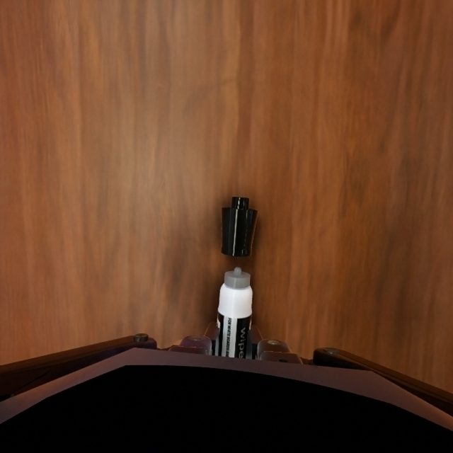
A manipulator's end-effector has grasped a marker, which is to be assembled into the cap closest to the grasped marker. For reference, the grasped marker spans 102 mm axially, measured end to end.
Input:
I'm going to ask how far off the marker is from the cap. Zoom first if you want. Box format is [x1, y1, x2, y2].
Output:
[160, 240, 290, 370]
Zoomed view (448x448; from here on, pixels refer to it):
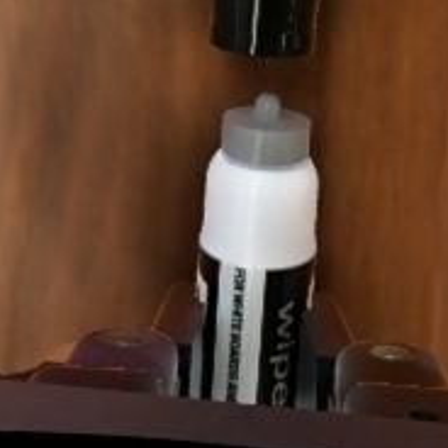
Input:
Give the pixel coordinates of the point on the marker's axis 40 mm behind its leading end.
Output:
(250, 350)
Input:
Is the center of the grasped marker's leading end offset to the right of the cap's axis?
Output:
Yes
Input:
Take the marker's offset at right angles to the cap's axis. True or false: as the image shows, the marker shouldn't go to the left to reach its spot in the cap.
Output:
False
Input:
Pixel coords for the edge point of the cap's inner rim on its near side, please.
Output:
(259, 56)
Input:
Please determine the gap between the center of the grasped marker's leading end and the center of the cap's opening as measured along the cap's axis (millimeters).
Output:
7 mm
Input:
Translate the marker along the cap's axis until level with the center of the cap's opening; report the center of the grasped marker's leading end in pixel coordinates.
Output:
(272, 47)
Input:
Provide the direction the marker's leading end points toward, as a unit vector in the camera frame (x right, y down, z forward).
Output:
[0.07, -0.99, -0.10]
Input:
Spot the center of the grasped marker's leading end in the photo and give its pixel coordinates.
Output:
(268, 93)
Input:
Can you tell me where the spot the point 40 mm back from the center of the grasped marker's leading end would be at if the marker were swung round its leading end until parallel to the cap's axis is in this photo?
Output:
(246, 349)
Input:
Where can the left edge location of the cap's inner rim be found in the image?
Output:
(212, 41)
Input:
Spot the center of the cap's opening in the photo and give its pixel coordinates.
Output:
(260, 46)
